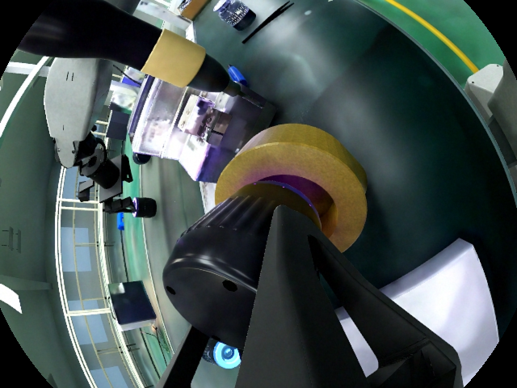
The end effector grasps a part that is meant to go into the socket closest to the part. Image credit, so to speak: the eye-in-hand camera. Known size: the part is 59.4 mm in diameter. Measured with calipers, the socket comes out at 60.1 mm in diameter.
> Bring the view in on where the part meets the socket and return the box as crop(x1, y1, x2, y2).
crop(120, 70, 420, 370)
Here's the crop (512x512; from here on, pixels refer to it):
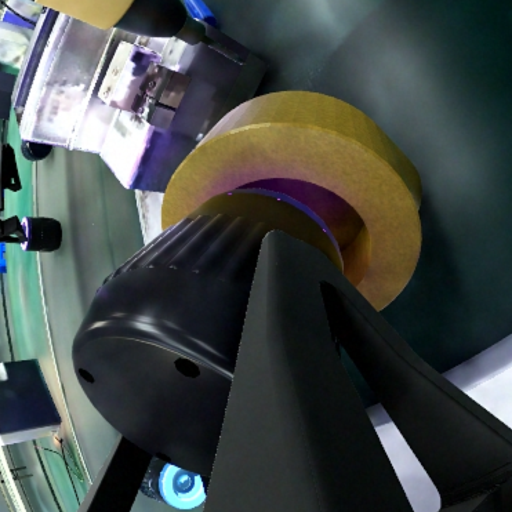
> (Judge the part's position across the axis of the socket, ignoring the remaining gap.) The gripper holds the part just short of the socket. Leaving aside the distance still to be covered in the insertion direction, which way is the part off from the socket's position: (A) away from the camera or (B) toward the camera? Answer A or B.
A
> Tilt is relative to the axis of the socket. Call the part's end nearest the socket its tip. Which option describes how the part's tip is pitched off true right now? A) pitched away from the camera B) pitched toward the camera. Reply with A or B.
A
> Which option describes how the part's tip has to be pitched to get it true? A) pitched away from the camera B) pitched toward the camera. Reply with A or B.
B
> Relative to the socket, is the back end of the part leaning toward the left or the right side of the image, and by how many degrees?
Toward the left side, 5 degrees
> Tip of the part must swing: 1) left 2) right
1
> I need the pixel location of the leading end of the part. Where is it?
[258, 267]
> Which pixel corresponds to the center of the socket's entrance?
[285, 254]
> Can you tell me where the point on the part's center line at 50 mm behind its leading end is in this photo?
[199, 376]
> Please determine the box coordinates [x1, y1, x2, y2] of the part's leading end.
[182, 186, 343, 332]
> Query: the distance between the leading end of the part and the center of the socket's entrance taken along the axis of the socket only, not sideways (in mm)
8 mm
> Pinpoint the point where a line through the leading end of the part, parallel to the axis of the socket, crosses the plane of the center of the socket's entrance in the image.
[262, 253]
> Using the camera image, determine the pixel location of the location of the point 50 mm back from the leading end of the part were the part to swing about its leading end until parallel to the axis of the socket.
[215, 403]
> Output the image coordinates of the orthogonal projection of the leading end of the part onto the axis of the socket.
[282, 269]
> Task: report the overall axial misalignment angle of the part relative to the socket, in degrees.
13°
